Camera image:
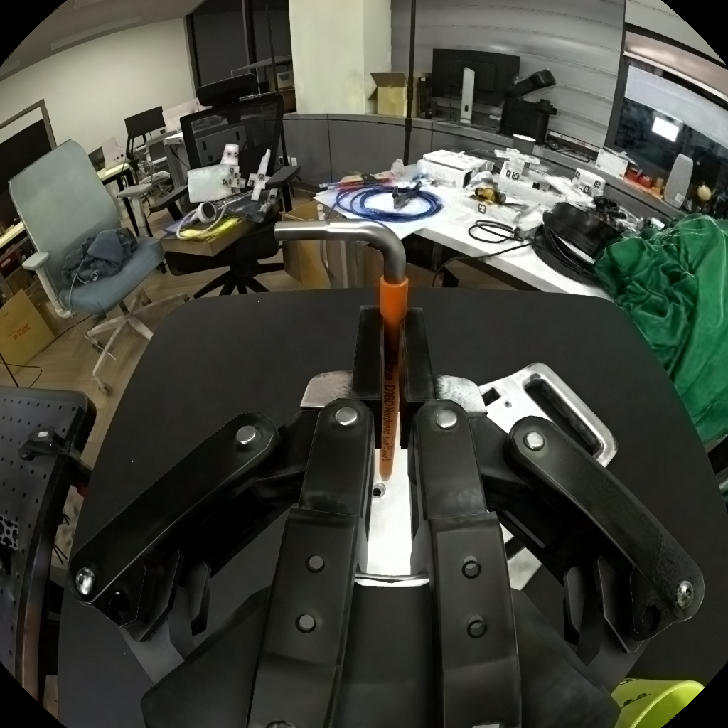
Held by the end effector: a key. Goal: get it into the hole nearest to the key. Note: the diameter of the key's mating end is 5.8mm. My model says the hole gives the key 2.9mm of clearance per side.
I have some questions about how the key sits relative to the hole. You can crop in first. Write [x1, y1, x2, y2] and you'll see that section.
[340, 420, 440, 520]
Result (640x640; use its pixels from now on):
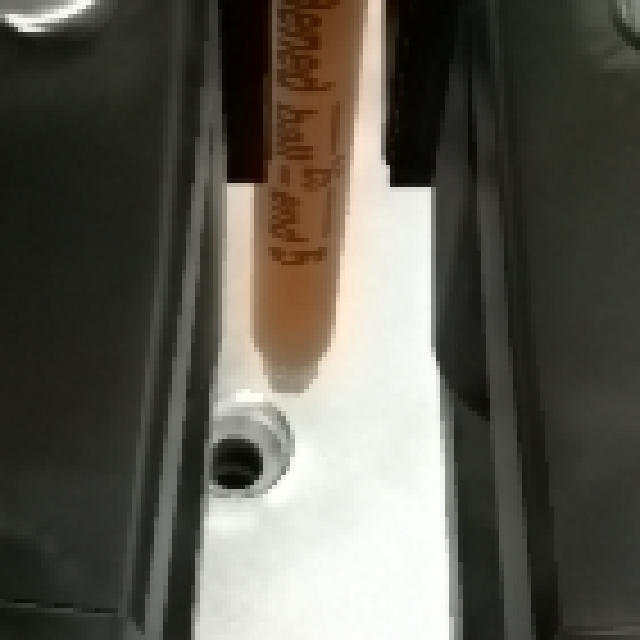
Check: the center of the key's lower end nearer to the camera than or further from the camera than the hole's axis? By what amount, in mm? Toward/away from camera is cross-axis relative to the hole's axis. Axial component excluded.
4.5 mm nearer
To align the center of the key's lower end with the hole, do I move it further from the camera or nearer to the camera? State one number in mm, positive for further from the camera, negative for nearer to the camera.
4.5
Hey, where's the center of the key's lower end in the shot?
(289, 375)
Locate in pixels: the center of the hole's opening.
(236, 445)
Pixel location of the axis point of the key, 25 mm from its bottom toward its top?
(295, 270)
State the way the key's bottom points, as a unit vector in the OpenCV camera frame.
[0.04, 0.66, 0.75]
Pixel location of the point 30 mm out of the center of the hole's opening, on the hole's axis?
(240, 349)
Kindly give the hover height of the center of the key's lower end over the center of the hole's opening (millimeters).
35.2
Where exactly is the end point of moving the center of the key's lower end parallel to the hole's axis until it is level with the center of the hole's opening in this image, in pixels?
(277, 485)
